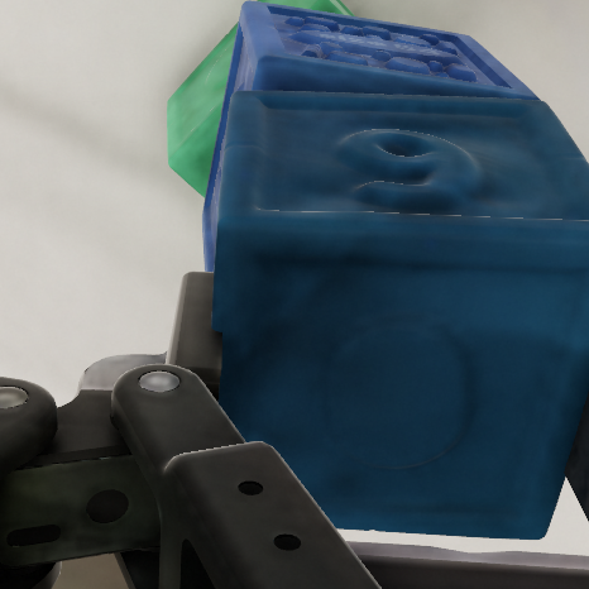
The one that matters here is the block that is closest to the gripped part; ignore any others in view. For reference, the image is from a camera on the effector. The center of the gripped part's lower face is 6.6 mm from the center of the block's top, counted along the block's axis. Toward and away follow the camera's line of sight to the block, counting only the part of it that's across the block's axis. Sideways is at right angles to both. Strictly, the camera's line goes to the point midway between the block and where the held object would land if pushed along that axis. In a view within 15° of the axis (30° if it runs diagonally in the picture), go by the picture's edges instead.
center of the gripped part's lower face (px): (368, 232)
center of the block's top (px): (366, 216)
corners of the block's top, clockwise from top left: (258, 54), (549, 101), (459, 354), (205, 318)
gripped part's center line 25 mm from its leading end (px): (380, 298)
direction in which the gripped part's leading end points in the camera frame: [0.09, -0.56, 0.82]
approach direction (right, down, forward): [0.01, -0.52, 0.86]
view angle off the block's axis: 25 degrees
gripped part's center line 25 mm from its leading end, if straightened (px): (392, 292)
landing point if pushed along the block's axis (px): (362, 219)
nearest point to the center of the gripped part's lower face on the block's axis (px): (372, 230)

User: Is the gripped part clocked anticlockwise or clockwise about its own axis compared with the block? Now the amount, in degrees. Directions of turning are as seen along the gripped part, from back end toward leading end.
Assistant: 8 degrees anticlockwise

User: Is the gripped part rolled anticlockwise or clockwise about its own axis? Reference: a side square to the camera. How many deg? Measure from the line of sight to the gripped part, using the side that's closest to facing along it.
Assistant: 16 degrees clockwise

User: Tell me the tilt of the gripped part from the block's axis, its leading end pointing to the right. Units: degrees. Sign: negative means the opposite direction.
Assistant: 5

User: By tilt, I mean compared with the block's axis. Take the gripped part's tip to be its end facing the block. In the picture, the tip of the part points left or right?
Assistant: right

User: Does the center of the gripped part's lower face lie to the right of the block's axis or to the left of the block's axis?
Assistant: left

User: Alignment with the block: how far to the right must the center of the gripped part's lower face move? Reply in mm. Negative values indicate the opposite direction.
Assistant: 1

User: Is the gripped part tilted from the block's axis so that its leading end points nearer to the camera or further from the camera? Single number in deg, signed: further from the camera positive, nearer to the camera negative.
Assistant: -1
